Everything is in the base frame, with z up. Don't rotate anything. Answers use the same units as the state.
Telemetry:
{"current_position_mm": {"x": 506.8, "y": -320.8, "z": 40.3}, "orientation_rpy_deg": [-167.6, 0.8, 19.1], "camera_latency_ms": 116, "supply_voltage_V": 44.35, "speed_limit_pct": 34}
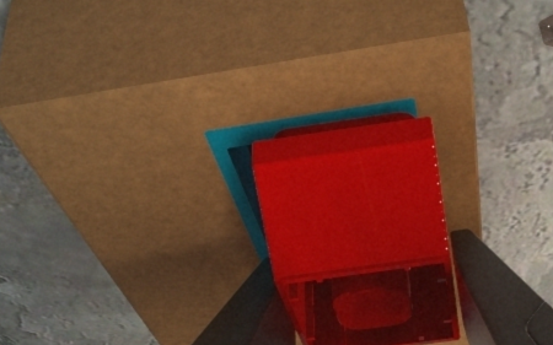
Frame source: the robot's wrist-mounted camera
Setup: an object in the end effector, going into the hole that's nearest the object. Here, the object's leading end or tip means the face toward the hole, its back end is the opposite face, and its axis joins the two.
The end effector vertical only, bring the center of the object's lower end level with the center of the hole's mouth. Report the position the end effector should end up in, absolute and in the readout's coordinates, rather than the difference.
{"x": 506.8, "y": -320.8, "z": 39.1}
